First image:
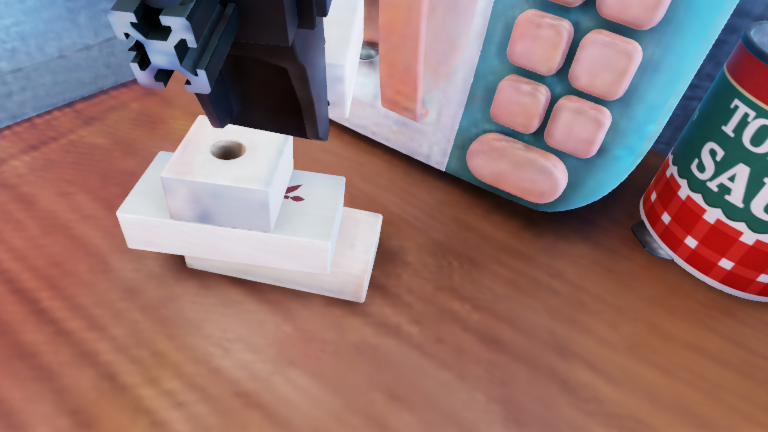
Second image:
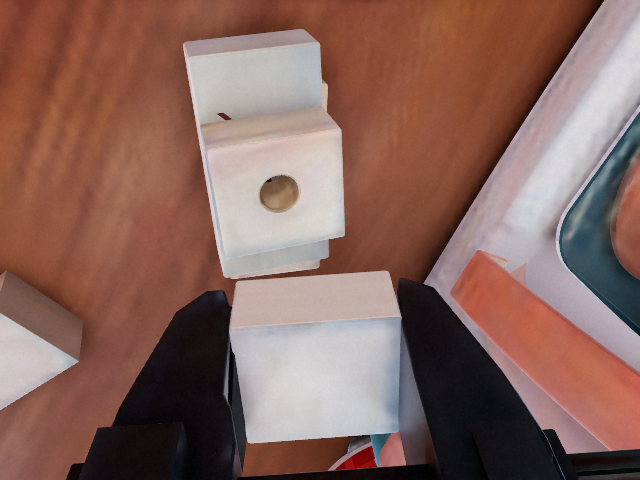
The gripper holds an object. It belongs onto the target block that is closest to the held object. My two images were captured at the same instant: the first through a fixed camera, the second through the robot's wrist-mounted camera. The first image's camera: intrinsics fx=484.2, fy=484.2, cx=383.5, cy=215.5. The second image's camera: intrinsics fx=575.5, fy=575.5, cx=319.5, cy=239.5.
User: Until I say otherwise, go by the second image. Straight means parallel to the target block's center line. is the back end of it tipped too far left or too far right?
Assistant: left
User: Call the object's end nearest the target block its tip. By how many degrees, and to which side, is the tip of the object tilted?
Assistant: 11° to the right
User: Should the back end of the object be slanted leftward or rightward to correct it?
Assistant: It should be slanted rightward.
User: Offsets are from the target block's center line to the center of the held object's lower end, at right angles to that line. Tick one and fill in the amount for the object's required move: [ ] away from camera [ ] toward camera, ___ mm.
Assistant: Toward camera, 18.0 mm
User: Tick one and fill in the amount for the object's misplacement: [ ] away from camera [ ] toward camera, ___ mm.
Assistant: Away from camera, 18.0 mm
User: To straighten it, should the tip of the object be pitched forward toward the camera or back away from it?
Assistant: The tip should be pitched forward toward the camera.
